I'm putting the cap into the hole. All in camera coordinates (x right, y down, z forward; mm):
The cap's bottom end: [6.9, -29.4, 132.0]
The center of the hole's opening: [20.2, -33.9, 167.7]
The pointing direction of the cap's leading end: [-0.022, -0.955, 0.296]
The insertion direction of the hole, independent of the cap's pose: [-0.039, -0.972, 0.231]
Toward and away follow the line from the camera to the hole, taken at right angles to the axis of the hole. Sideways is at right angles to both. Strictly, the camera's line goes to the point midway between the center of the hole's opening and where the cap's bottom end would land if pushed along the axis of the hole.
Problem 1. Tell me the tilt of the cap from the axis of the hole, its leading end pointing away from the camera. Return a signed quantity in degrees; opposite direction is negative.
+4
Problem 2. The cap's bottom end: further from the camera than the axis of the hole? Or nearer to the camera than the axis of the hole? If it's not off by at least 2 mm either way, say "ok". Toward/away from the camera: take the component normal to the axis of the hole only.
Nearer
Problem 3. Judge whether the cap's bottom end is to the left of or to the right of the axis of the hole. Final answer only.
Left
